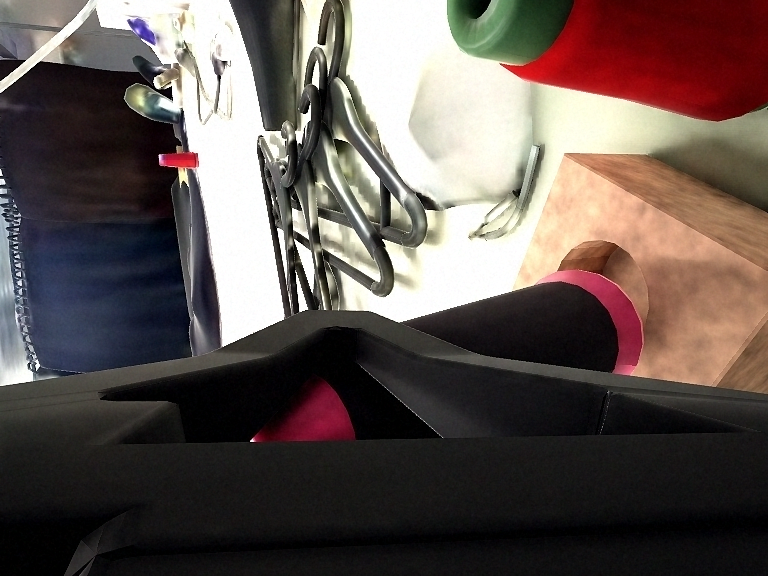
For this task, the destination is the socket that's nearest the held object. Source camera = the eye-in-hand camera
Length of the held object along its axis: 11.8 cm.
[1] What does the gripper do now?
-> Tilt the held object's rear end 6° up in the image and 18° away from the camera, pivoting on its leading end. Shift the held object 10.0 mm up in the image and 8.8 mm away from the camera. Then slide it straight in.
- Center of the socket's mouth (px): (595, 298)
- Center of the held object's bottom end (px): (578, 332)
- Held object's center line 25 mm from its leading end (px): (538, 349)
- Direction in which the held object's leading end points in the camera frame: [0.72, -0.14, 0.68]
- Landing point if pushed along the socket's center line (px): (623, 323)
